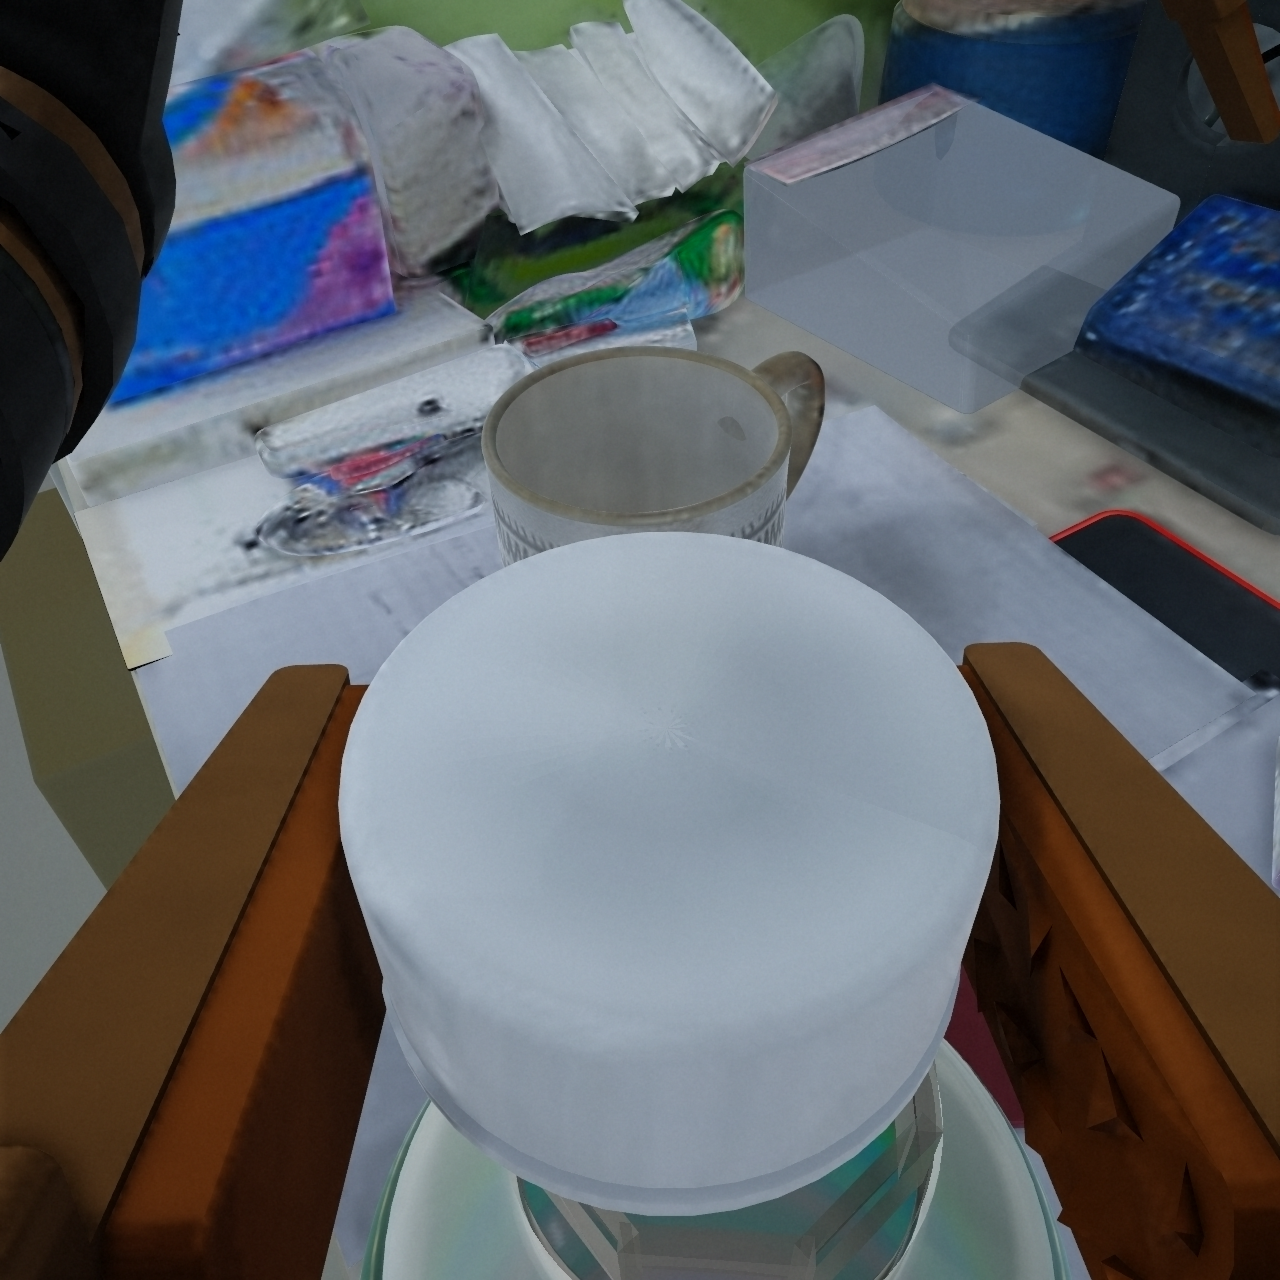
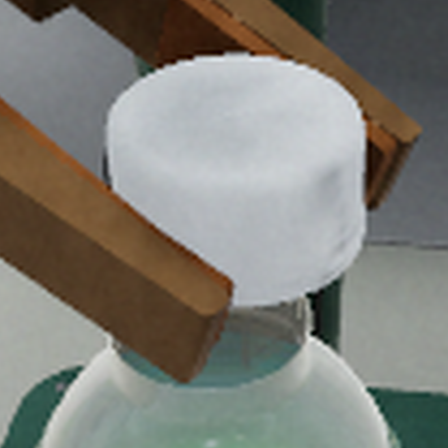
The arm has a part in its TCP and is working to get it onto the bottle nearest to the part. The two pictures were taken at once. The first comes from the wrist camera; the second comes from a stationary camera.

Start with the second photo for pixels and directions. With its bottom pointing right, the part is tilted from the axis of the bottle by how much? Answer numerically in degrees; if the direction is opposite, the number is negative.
1
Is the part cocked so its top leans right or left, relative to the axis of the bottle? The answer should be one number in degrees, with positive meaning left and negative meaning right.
1
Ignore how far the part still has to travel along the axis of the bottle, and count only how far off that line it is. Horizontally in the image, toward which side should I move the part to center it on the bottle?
The left.
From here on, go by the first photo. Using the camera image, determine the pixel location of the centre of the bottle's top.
(720, 1030)
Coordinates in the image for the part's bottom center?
(667, 919)
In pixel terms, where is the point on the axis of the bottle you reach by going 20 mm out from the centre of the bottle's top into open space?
(730, 819)
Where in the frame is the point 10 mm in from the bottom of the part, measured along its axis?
(666, 809)
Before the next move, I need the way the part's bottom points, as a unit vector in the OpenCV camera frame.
[0.02, 0.70, 0.71]
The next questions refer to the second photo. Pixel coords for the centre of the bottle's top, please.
(207, 268)
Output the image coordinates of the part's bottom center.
(241, 228)
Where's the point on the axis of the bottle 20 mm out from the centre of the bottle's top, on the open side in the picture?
(199, 132)
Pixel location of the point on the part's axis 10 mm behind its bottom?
(237, 159)
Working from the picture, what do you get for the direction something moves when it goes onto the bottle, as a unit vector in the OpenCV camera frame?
[-0.05, 0.71, 0.70]
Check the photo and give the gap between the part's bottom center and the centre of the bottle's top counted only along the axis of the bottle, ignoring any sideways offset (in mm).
6.3
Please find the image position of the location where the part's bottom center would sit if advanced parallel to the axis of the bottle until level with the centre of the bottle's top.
(242, 267)
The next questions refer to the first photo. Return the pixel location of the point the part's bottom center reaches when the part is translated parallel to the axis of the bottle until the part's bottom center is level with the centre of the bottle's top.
(668, 976)
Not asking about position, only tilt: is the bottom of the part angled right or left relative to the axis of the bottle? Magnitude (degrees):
0°
